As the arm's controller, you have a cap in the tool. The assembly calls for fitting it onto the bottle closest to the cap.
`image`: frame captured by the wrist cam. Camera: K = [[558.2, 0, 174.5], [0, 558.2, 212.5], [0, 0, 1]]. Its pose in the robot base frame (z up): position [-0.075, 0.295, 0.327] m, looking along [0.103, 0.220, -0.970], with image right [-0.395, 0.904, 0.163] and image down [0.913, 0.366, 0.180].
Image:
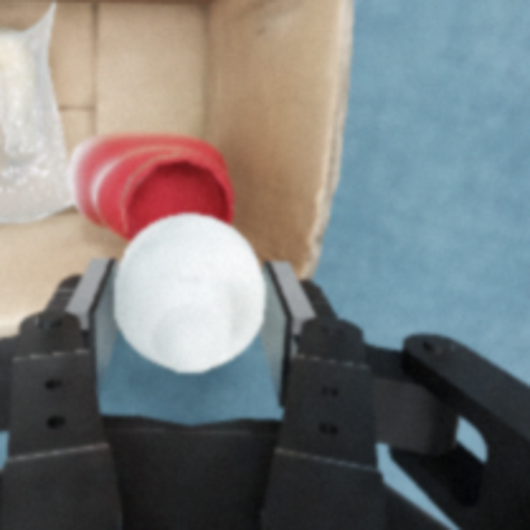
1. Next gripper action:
Swing the cap's back end 11 degrees to the right and 4 degrees toward the top of the picture, pivoting on its leading end. Move the cap 0.018 m toward the top of the picture. Then slide it straight on.

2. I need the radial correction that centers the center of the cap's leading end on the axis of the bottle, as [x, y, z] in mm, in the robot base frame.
[-16.3, -7.4, 0.0]

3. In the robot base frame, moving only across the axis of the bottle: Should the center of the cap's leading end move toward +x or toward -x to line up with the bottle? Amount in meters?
0.016 m -x

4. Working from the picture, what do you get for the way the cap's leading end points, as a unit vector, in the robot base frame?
[-0.14, 0.14, -0.98]

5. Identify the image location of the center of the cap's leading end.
(189, 281)

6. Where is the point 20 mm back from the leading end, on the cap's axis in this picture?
(189, 310)

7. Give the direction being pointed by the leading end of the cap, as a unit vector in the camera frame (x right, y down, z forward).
[0.02, -0.25, 0.97]

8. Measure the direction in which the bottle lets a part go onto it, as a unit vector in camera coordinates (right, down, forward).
[-0.16, -0.18, 0.97]

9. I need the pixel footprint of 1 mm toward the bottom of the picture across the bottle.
3.1

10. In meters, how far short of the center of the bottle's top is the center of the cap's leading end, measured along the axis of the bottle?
Unclear when looking along the axis: about 0.001 to 0.019 m. A look from the side would settle it.

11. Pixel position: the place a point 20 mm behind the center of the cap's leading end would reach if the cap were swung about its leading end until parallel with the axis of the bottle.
(203, 305)

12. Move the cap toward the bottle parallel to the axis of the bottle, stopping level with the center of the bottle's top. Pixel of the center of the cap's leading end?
(179, 267)
